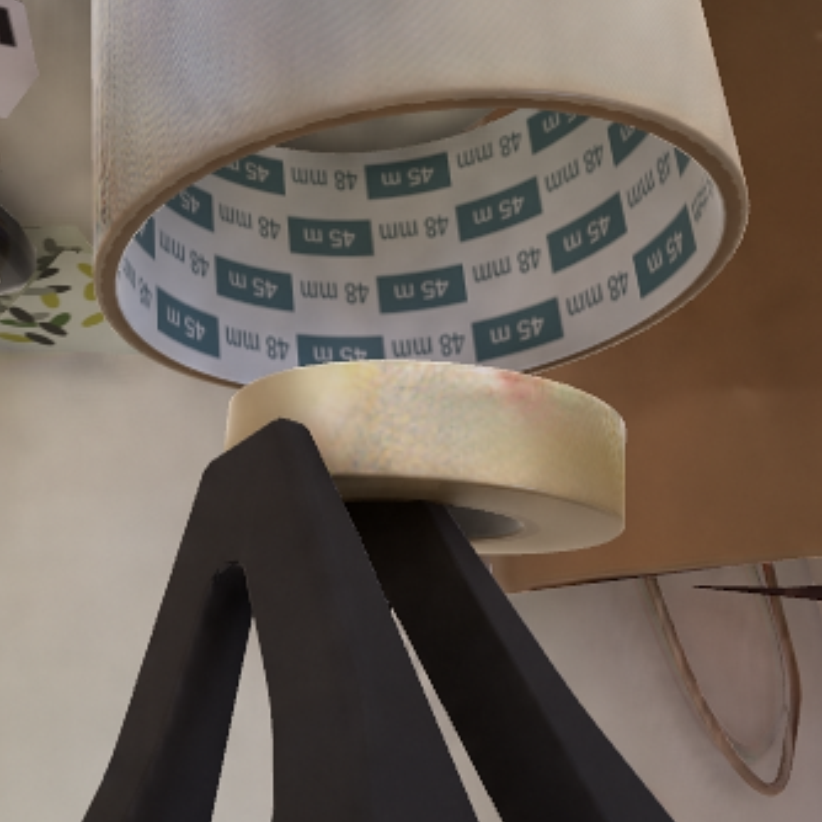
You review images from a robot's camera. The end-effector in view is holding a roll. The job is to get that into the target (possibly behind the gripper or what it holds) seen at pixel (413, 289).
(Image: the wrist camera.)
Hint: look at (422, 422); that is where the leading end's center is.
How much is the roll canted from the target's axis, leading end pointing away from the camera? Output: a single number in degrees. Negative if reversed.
-3
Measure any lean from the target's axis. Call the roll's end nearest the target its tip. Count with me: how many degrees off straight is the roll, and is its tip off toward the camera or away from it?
3 degrees, toward the camera.
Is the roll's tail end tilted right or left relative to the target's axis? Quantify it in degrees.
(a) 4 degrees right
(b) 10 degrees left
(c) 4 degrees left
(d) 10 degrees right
b
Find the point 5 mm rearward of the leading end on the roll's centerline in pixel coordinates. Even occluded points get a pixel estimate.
(420, 462)
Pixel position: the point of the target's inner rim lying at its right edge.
(717, 250)
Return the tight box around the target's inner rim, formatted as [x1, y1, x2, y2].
[120, 111, 721, 394]
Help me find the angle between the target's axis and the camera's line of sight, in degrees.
64
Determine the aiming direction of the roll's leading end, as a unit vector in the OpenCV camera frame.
[0.09, -0.96, 0.27]
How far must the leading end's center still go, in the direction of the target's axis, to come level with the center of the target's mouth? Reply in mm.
18.6 mm
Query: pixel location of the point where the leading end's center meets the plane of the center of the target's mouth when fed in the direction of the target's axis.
(406, 285)
